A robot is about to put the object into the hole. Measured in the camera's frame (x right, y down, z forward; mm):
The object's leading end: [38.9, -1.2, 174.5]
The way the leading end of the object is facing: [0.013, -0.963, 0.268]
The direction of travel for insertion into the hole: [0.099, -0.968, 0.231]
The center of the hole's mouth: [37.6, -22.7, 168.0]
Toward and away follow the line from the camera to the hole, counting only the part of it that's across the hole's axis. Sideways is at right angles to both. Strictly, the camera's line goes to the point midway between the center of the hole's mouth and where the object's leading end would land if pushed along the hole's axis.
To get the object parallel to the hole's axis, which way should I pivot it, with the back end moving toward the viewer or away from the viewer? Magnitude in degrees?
Away, 1°
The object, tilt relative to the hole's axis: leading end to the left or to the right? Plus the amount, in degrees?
Left, 5°
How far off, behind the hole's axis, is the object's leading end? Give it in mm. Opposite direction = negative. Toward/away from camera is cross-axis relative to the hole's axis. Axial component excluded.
+11.6
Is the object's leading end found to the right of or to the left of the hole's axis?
Right
